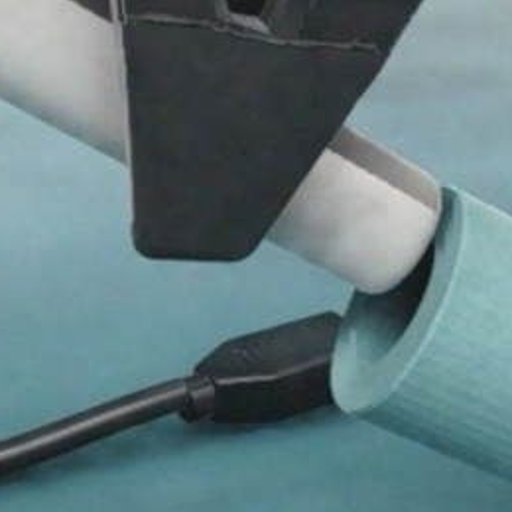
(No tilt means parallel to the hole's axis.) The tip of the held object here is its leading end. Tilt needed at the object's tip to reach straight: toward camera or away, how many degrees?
Toward, 2°

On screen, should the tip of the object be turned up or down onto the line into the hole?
up

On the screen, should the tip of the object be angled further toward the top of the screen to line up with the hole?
Yes

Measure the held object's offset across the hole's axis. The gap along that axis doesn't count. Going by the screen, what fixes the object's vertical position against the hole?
Bring it lower

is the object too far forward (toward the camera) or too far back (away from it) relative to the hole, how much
too far back, 1.1 mm

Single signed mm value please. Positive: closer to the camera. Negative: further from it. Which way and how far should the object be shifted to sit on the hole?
1.1

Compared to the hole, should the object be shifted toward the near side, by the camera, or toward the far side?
Toward the near side, 1.1 mm.
